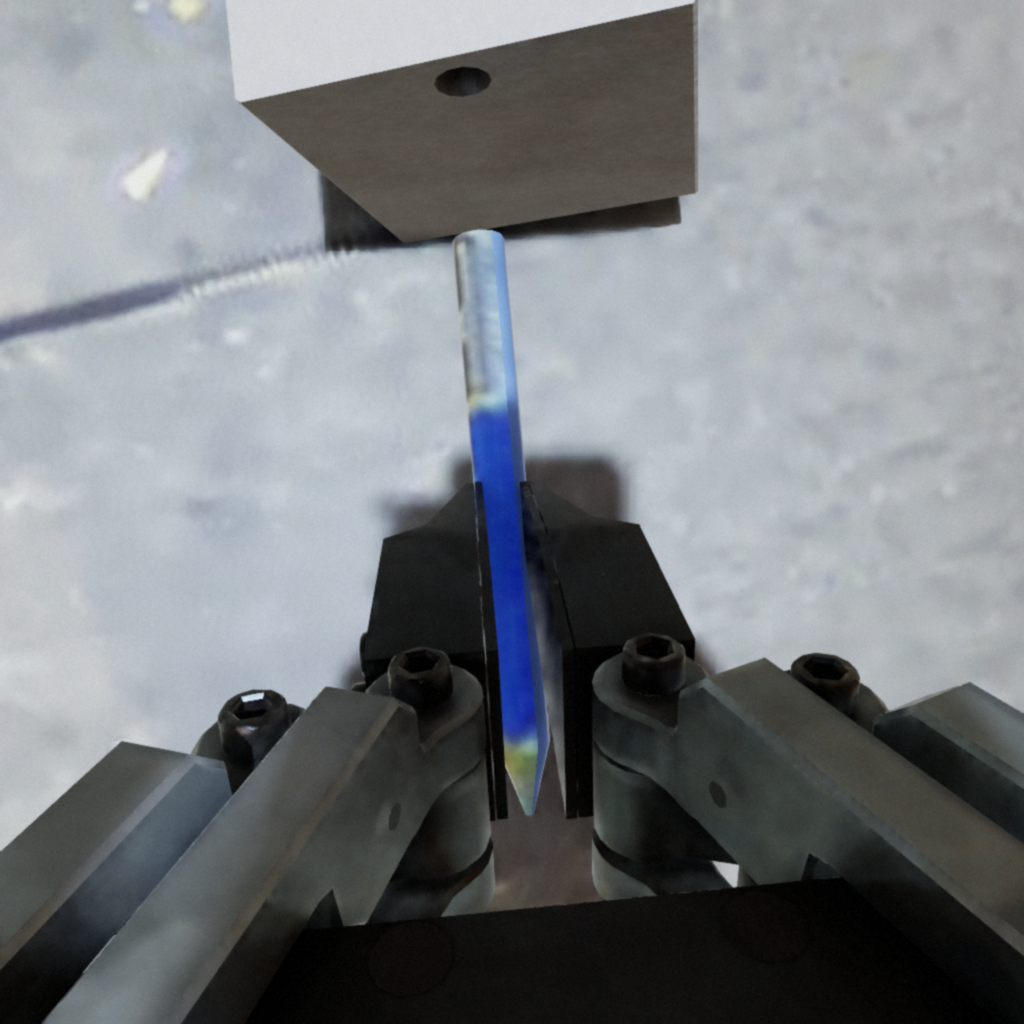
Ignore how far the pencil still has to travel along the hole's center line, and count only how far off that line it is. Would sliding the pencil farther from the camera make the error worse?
Yes
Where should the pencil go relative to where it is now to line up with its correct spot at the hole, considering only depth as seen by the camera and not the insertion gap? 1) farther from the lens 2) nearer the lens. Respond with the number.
2
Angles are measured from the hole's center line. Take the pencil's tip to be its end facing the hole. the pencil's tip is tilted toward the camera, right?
no
